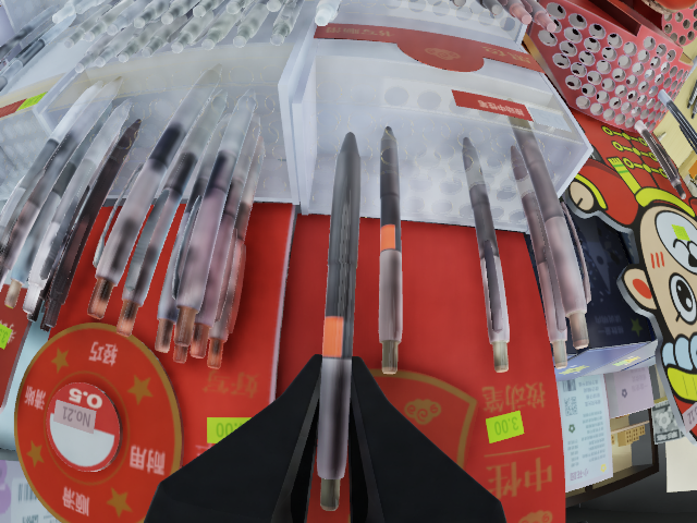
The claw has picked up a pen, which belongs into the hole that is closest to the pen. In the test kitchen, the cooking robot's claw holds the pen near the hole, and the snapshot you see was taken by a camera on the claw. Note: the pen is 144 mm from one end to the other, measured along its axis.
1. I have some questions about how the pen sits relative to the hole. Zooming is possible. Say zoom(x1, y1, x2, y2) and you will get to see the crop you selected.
zoom(300, 90, 410, 200)
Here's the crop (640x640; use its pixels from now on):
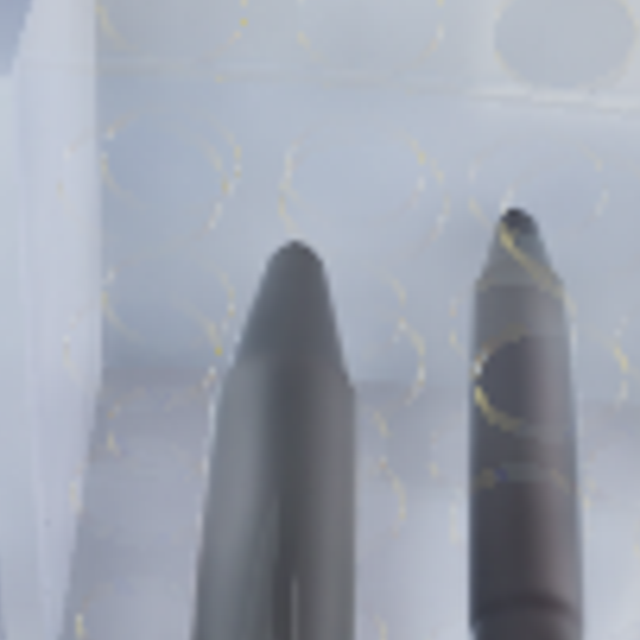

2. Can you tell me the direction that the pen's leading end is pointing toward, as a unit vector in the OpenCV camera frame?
[0.05, -0.96, 0.29]

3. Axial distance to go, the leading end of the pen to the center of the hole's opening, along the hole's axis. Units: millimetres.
10.4 mm

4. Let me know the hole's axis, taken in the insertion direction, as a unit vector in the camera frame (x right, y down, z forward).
[0.04, -0.86, 0.51]

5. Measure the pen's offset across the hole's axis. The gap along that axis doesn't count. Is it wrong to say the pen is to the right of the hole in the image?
Yes

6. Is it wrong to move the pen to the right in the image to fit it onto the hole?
No

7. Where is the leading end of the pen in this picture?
(296, 251)

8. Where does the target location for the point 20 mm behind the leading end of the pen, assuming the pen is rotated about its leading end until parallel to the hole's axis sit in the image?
(284, 434)

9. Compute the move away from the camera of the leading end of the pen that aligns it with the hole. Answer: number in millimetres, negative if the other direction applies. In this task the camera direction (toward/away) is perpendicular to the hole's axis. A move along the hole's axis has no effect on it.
3.1

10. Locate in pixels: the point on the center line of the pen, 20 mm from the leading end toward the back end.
(281, 480)

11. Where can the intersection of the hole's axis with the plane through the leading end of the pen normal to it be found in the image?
(361, 287)

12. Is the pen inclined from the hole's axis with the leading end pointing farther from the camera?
No

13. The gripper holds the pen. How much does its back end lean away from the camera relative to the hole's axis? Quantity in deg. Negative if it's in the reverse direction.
14

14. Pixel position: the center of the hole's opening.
(363, 206)

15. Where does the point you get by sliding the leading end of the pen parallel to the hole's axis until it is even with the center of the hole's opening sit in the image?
(301, 171)

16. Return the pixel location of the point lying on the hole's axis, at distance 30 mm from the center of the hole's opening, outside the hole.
(355, 467)
